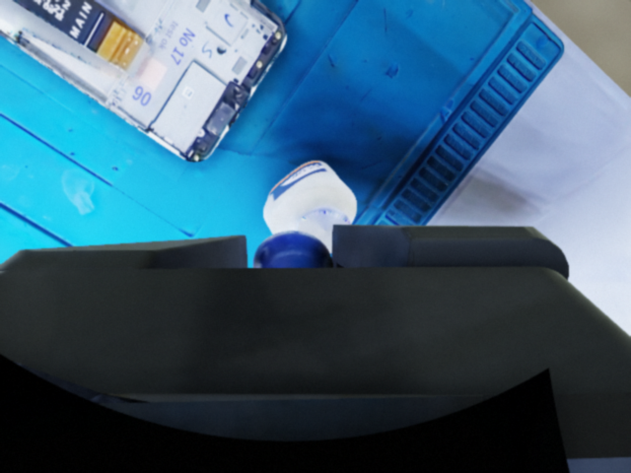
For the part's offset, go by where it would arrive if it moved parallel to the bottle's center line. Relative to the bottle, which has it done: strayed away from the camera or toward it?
away
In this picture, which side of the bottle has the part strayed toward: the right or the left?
It has strayed toward the left.
